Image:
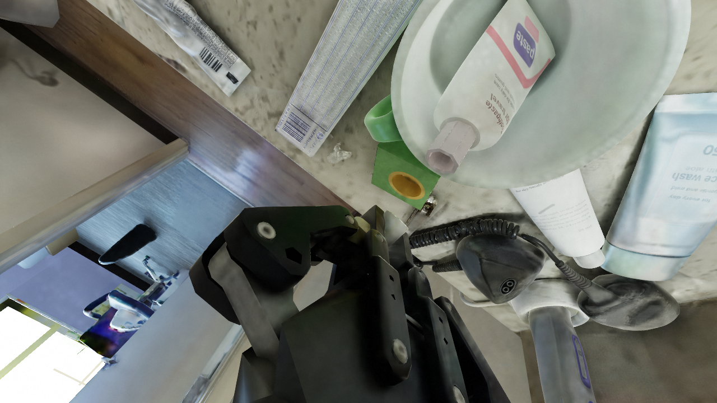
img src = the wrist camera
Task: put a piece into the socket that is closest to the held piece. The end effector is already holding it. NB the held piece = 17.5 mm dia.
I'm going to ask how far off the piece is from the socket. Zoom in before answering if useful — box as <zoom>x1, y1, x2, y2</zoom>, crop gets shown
<zoom>360, 140, 460, 240</zoom>
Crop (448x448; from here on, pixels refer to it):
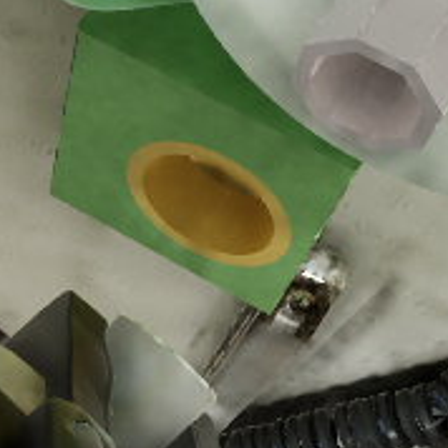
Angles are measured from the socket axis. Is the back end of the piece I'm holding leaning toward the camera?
No.
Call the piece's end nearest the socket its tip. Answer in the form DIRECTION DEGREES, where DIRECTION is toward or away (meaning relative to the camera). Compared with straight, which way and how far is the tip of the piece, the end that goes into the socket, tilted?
toward 21
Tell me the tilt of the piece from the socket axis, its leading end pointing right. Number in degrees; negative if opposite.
11
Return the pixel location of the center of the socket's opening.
(206, 206)
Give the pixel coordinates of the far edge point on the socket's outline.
(187, 239)
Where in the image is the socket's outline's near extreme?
(227, 169)
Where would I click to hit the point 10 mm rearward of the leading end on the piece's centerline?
(119, 408)
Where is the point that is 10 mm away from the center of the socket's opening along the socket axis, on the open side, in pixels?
(174, 256)
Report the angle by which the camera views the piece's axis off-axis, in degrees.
84°
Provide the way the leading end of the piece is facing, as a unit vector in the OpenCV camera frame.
[0.68, -0.73, 0.05]
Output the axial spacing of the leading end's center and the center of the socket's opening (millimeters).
24.0 mm
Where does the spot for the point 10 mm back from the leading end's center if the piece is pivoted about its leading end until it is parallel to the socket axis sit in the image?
(133, 412)
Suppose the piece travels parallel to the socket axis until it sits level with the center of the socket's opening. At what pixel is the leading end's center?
(246, 227)
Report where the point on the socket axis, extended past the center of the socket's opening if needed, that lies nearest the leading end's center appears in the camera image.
(126, 330)
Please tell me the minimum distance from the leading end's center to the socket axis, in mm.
6.6 mm
